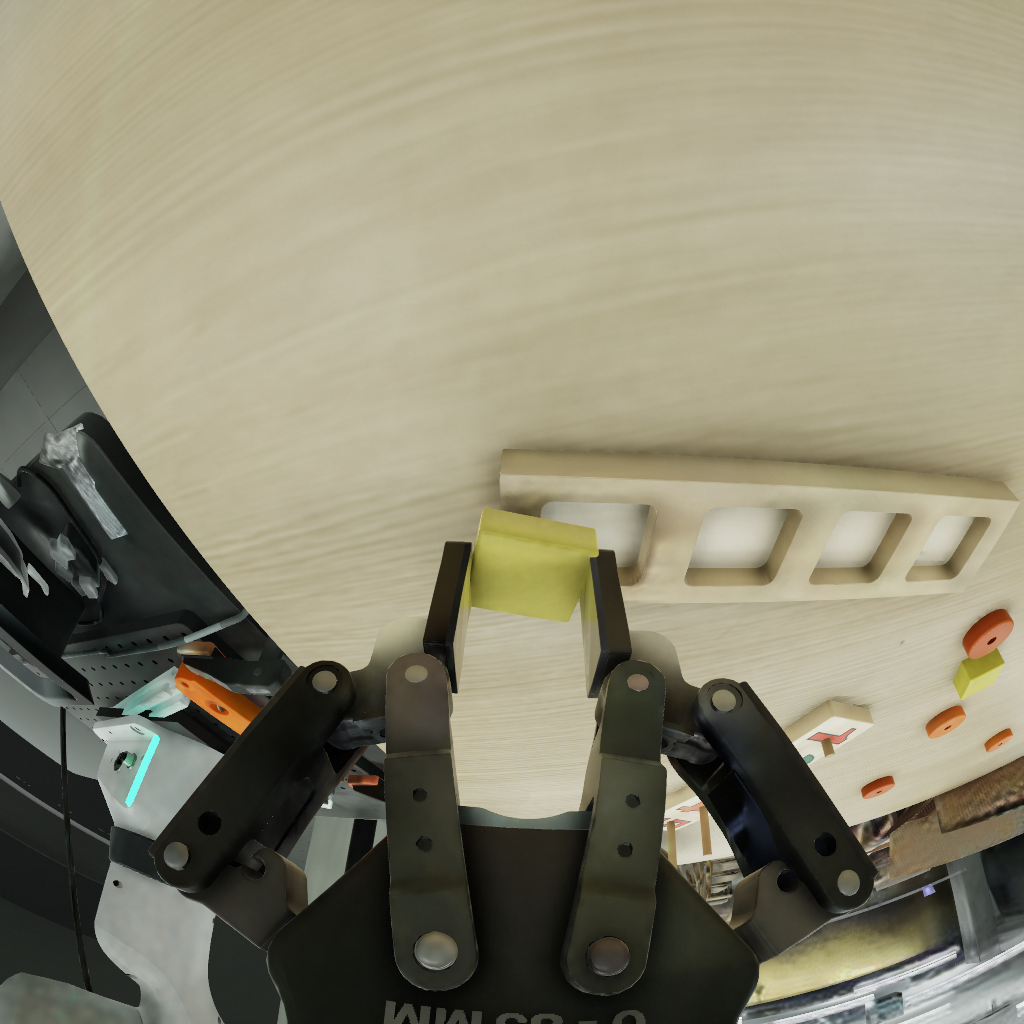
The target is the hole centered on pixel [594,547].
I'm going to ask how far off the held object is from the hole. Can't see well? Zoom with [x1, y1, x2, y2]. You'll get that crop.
[260, 340, 690, 770]
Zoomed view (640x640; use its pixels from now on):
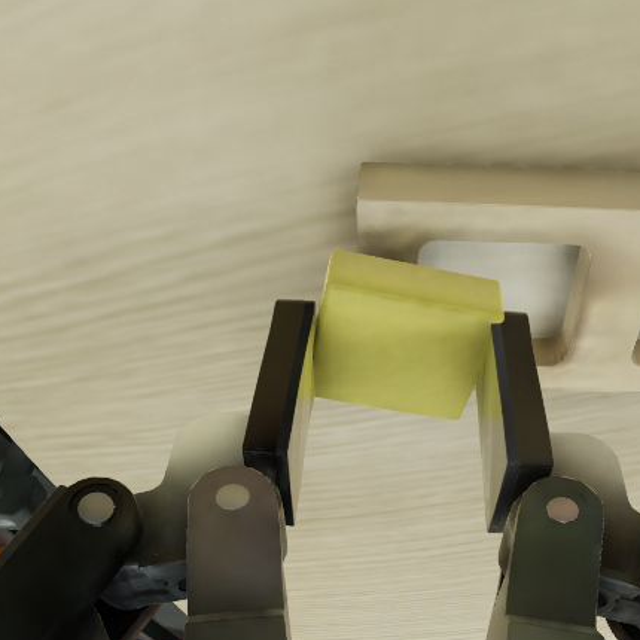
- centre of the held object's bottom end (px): (400, 320)
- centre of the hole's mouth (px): (498, 309)
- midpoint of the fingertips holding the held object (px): (399, 334)
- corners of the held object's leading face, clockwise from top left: (332, 245), (501, 278), (457, 383), (308, 356)
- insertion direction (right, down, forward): [0.04, -0.64, 0.77]
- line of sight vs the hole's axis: 44 degrees
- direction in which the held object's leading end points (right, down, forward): [0.05, -0.62, 0.78]
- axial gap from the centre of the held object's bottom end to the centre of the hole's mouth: 12 mm
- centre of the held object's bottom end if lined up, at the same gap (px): (502, 349)
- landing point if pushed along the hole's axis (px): (401, 280)
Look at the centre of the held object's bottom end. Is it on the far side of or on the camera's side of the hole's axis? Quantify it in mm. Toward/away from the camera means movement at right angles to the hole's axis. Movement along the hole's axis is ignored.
camera's side, 10 mm
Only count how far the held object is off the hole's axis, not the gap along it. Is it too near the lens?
Yes
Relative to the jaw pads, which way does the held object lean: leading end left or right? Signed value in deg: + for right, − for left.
0
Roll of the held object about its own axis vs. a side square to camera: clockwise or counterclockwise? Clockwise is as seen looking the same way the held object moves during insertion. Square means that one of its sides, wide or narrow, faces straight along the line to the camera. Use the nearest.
clockwise
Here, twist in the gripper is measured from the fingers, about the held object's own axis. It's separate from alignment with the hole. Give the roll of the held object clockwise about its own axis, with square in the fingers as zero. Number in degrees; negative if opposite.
10
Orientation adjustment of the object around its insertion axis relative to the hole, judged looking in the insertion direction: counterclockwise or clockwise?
counterclockwise
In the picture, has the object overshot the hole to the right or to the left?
It has overshot to the left.
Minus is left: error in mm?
-20 mm
